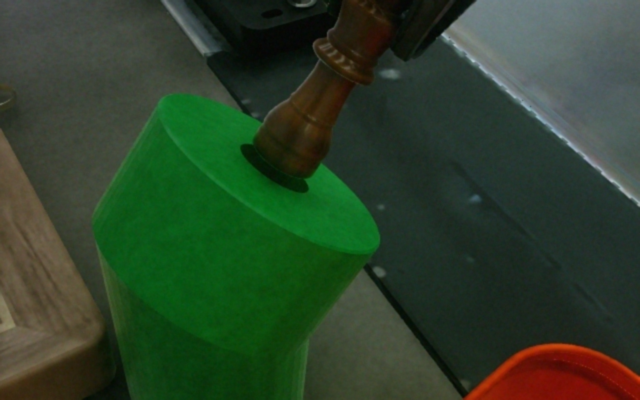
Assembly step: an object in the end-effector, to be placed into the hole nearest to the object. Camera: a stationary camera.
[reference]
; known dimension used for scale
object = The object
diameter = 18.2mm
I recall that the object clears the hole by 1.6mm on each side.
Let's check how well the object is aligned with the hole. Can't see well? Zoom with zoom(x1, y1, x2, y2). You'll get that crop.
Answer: zoom(210, 0, 490, 280)
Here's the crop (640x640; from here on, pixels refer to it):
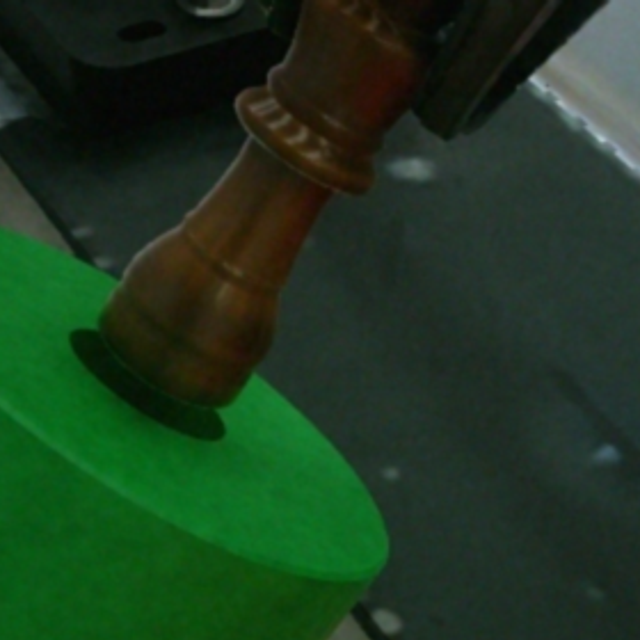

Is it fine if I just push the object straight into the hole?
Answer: No. Swing the object's back end 6.3° to the far side, pivoting on its leading end. Move the object 5.4 mm to the far side. Then guide it straight in.

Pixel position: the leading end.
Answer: (165, 359)

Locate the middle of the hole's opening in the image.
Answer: (148, 383)

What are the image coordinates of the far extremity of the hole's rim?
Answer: (162, 362)

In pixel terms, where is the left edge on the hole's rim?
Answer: (71, 331)

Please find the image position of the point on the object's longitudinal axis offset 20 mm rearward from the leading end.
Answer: (259, 215)

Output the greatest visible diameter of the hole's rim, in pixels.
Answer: 185

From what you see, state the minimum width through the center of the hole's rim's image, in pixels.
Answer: 53

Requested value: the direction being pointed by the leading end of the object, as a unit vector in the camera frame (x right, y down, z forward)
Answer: [-0.52, 0.76, 0.39]

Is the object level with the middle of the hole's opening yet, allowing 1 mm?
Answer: No

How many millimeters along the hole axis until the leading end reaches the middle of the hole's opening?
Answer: 5.1 mm

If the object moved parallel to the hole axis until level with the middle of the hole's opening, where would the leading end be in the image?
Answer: (141, 395)

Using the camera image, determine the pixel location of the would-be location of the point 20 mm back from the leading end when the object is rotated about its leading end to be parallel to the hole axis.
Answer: (264, 213)

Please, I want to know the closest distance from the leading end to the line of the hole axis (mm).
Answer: 5.4
